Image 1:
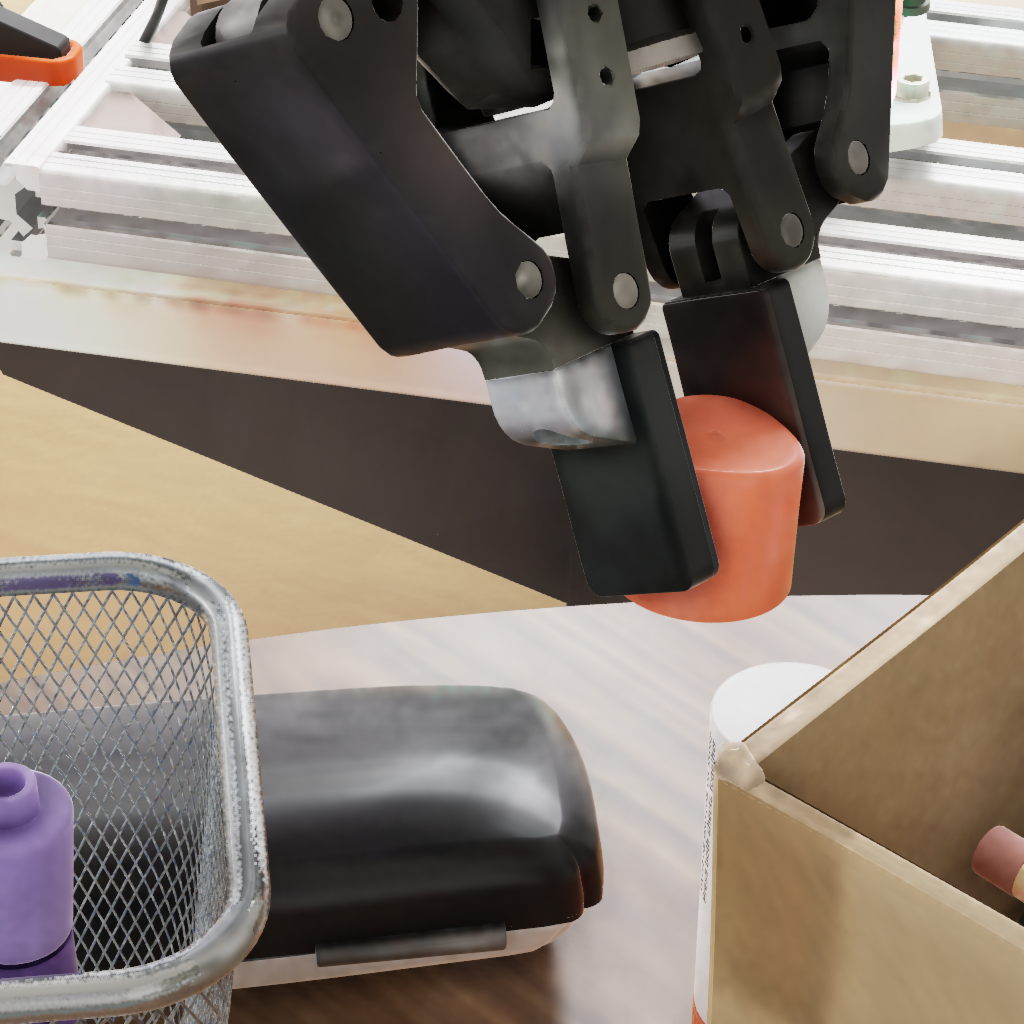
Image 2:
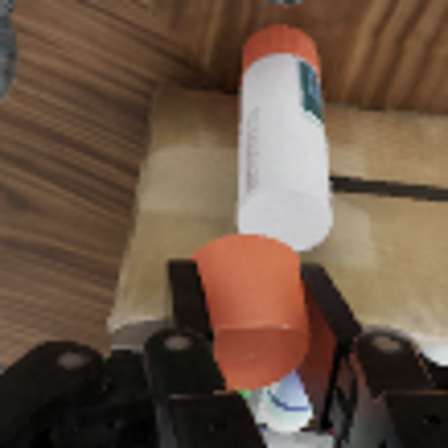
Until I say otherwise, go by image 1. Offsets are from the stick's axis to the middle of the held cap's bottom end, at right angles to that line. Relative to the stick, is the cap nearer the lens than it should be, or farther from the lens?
Nearer

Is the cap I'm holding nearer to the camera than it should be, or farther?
It's nearer than it should be.

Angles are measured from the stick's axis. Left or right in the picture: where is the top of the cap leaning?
Right

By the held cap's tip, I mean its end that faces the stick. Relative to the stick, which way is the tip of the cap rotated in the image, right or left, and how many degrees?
Left, 2 degrees

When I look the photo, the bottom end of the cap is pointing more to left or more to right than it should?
left

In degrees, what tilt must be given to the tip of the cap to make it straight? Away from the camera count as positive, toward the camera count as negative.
+6°

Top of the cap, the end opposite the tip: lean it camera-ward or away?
Camera-ward

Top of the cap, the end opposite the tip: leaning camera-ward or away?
Away

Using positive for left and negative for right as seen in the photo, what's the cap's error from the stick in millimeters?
+15.9 mm
